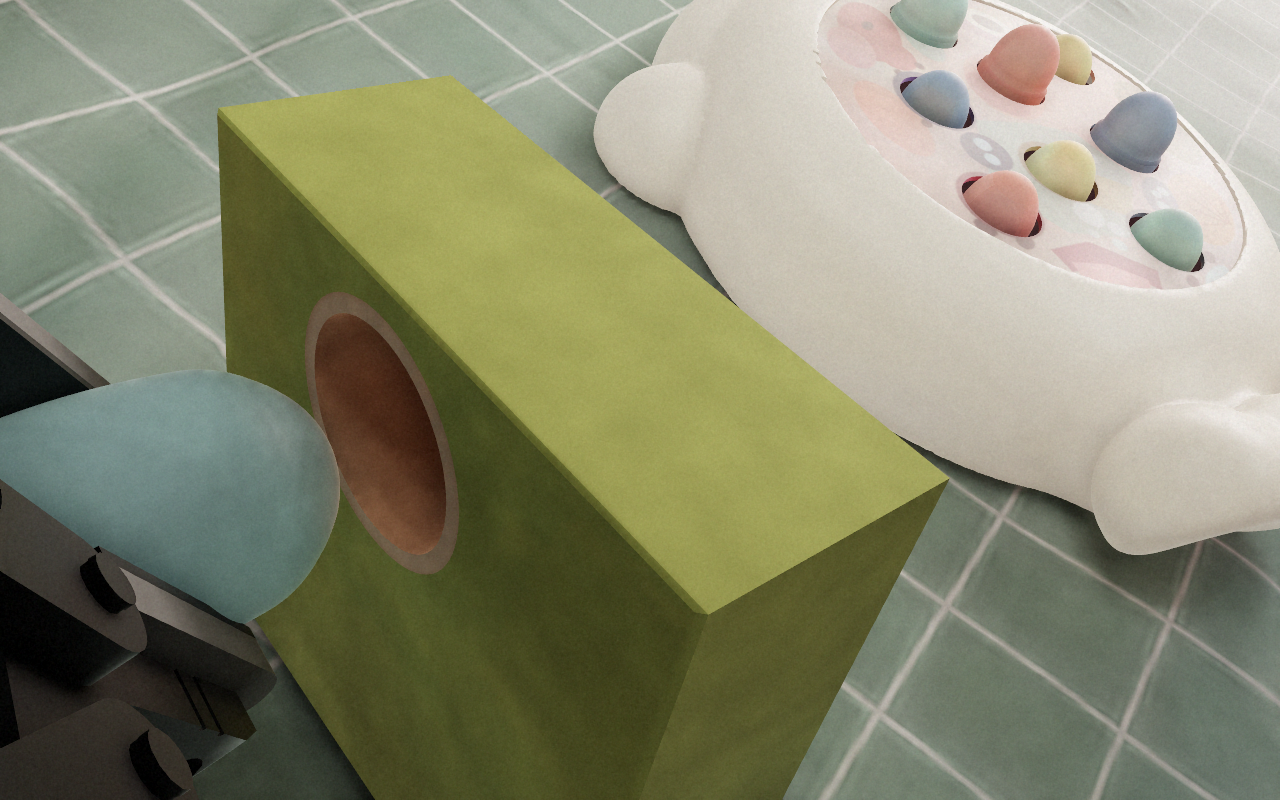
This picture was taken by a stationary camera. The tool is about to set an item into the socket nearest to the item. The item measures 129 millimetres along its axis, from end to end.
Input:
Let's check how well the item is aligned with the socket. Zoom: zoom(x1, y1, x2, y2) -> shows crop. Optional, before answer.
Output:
zoom(0, 170, 620, 790)
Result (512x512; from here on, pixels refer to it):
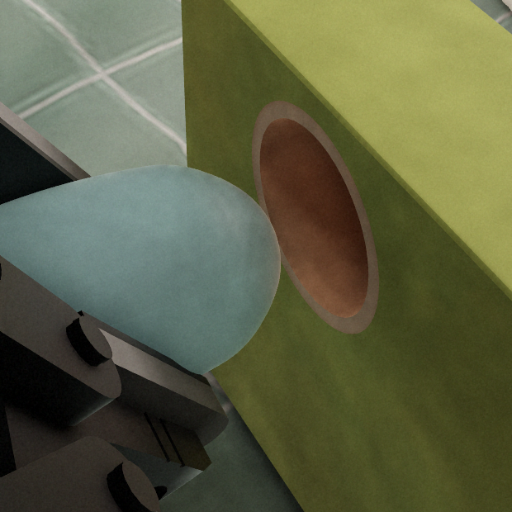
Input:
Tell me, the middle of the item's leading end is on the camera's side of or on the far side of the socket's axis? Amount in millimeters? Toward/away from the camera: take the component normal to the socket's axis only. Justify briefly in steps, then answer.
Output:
Leading end at (269, 233), socket at (310, 219)
Gap along the axis ≈ 5.8 mm
Pushed straight in, it lands at (304, 221)
Its miss has a component of 6.8 px away from the camera
Scale that way ≈ 2.63 px/mm
Offset = 6.8 / 2.63 = 2.6 mm
Answer: far side, 2.6 mm
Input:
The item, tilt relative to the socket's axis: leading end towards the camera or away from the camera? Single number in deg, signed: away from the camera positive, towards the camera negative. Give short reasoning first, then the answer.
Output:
Leading end at (269, 233)
20 mm back along its center line: (137, 281)
If it were straight, that would be at (137, 279)
The difference has a component of 0.8 px away from the camera
At about 1.8 px/mm, that's 0.8 / 1.8 = 0.4 mm
Its rear end leans asin(0.4 / 20) = 1° that way, so its leading end points towards the camera
Answer: -1
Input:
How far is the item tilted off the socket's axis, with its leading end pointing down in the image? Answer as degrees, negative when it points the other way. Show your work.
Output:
Leading end at (269, 233)
20 mm back along its center line: (137, 281)
If it were straight, that would be at (137, 279)
The difference has a component of 1.4 px down in the image
At about 7.21 px/mm, that's 1.4 / 7.21 = 0.2 mm
Its rear end leans asin(0.2 / 20) = 1° that way, so its leading end points up in the image
Answer: -1
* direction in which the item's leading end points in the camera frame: [0.76, -0.30, 0.58]
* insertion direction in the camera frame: [0.75, -0.29, 0.59]
